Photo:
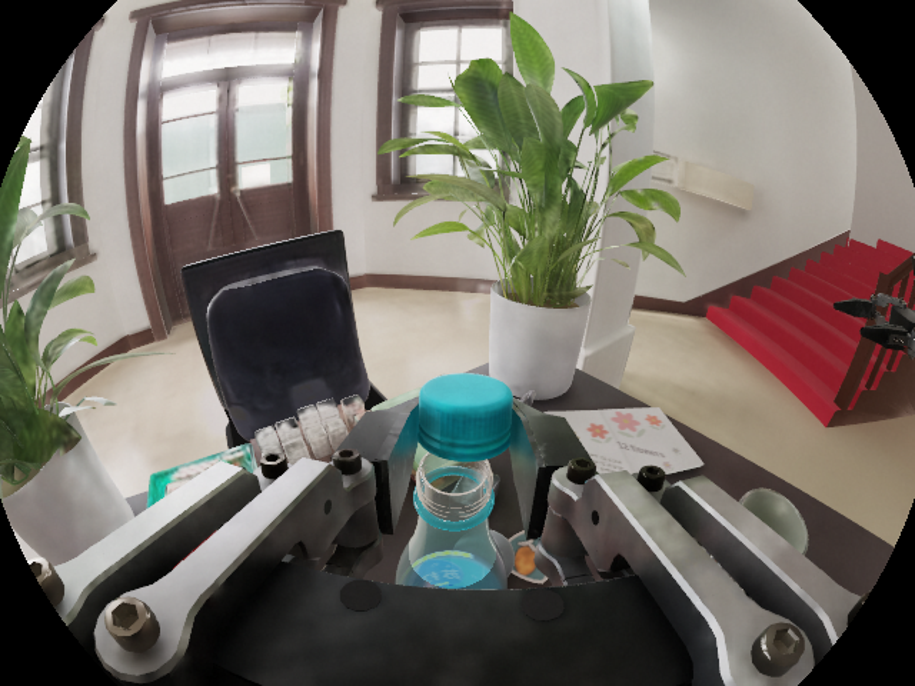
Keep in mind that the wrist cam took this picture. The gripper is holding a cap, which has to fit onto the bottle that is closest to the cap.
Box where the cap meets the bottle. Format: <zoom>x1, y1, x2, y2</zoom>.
<zoom>370, 340, 530, 500</zoom>
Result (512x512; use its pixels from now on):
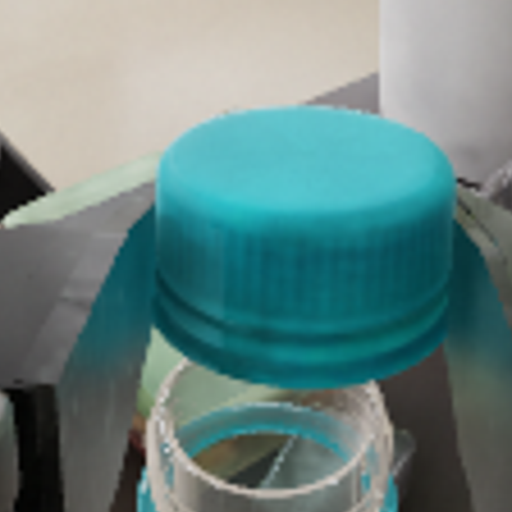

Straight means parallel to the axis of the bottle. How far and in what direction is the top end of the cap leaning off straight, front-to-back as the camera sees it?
11° away from the camera

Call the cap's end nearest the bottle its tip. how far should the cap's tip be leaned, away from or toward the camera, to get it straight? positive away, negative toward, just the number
+11°

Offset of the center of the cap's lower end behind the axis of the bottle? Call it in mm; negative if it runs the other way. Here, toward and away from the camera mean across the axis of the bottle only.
8.8

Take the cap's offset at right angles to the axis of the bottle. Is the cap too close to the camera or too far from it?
Too far

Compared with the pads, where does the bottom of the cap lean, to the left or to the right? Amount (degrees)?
0 deg

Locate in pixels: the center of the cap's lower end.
(301, 302)

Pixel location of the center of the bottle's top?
(269, 412)

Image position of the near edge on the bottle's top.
(264, 505)

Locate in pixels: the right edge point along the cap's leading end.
(453, 305)

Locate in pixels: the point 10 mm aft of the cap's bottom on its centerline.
(304, 219)

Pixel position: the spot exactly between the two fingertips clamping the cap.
(304, 210)

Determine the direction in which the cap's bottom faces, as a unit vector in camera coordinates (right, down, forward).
[-0.03, 0.96, 0.27]

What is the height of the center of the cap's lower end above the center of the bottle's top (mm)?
7.9

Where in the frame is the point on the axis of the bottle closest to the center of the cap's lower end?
(271, 361)

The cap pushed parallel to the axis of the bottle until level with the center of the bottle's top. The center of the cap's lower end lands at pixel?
(298, 354)
